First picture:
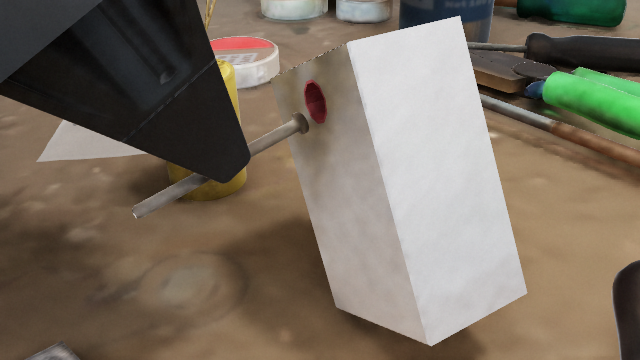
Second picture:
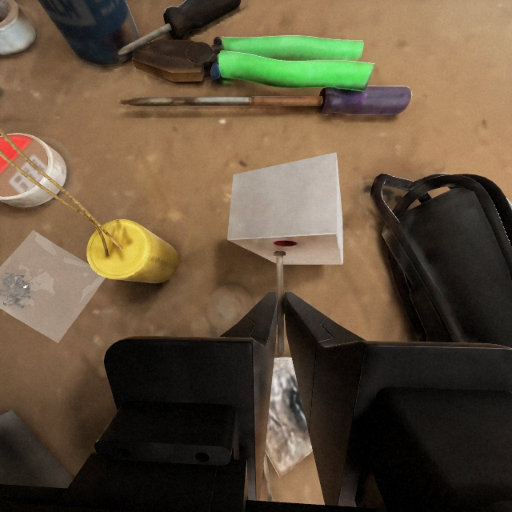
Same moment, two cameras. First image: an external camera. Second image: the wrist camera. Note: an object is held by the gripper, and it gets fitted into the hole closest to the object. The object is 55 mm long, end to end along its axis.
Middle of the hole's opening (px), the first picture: (315, 101)
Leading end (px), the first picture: (304, 120)
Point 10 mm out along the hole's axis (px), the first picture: (284, 110)
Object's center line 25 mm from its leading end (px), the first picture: (233, 159)
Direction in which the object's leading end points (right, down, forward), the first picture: [0.79, -0.48, 0.39]
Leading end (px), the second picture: (279, 251)
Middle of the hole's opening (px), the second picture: (284, 243)
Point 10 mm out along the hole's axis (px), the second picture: (284, 262)
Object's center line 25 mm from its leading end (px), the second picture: (280, 297)
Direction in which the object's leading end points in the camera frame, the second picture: [-0.01, -1.00, 0.00]
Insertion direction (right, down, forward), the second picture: [0.07, -0.98, 0.18]
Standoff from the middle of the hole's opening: 3.0 mm
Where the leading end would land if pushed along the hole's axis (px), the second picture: (279, 245)
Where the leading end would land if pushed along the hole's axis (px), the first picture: (313, 118)
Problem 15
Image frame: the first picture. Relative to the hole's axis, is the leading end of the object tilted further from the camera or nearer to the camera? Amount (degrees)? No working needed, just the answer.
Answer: 0.2 deg nearer
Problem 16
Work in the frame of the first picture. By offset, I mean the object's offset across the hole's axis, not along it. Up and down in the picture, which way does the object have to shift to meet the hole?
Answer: Up
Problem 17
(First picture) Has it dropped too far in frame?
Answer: Yes
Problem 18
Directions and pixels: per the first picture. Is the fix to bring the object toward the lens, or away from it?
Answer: Toward the lens, 4.2 mm.
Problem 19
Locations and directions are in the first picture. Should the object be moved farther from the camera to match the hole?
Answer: No
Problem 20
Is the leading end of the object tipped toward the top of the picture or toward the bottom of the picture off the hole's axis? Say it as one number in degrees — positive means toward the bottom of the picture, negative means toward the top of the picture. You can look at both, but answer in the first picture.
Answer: -11.1
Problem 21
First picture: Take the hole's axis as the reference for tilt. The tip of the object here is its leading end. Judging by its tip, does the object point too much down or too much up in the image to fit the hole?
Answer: up
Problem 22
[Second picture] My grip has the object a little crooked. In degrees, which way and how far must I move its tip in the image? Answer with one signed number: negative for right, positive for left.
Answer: -3.2°
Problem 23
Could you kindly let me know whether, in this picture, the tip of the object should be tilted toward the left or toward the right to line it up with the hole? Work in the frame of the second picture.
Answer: The tip should be tilted toward the right.
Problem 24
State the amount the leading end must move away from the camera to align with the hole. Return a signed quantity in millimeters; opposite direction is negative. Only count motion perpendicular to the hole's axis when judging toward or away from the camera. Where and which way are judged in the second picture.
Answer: -5.5
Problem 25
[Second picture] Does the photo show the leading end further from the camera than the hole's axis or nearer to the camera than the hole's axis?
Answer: Further
